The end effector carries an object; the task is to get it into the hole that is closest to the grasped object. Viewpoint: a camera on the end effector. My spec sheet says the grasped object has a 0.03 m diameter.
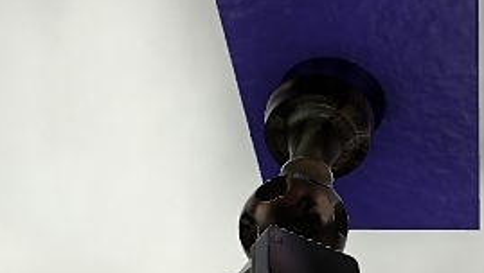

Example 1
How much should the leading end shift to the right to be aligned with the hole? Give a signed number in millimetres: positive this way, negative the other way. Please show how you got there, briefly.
Leading end at [320, 119], hole at [330, 103]
Gap along the axis ≈ 8.1 mm
Pushed straight in, it lands at [324, 101]
Its miss has a component of 6.9 px to the left
Scale that way ≈ 3.54 px/mm
Offset = 6.9 / 3.54 = 1.9 mm
=> 1.9

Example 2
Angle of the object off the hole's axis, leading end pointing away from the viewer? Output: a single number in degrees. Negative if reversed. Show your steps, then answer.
If it were straight, the object would be seen about 40° from end-on
It's seen about 35° from end-on
Its tail end leans 40 - 35 = 5° toward the viewer, so its leading end points away from the viewer
=> 5
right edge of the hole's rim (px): [384, 114]
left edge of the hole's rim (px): [276, 91]
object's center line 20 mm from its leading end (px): [311, 163]
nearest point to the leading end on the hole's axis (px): [327, 121]
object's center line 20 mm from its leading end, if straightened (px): [309, 167]
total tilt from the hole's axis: 5°
